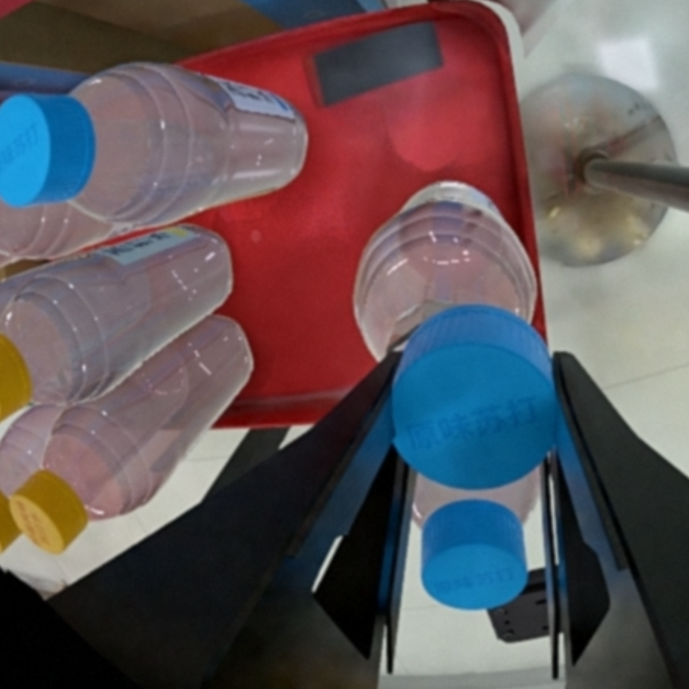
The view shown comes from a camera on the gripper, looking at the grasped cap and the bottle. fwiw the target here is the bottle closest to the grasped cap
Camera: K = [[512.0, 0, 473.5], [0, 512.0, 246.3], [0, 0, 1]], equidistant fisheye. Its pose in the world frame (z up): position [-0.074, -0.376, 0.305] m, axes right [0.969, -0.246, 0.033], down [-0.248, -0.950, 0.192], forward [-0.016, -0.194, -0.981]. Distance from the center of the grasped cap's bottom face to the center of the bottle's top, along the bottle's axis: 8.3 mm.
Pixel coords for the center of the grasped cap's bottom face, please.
[475, 376]

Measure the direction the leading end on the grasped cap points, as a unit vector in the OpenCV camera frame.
[0.03, -0.18, 0.98]

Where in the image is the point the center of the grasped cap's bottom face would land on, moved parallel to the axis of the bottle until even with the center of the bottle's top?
[474, 360]

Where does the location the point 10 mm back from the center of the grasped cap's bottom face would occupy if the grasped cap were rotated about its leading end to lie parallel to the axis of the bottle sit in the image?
[477, 399]

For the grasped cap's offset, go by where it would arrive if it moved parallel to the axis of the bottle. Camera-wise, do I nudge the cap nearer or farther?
farther

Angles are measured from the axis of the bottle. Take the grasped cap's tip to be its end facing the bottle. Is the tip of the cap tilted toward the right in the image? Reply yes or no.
yes

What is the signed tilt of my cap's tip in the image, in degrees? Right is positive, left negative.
4°

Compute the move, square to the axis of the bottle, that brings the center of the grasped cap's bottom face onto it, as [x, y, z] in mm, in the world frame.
[-8.6, -1.3, 0.0]

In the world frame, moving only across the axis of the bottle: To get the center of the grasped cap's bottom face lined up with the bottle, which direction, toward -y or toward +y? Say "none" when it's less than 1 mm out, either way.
-y

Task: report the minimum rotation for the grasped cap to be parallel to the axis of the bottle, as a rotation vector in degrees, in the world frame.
[1, 3, 0]

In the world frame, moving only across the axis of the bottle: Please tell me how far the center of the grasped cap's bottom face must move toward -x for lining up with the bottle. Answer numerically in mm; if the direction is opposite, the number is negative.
8.6

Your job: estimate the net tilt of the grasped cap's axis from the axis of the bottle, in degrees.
4°
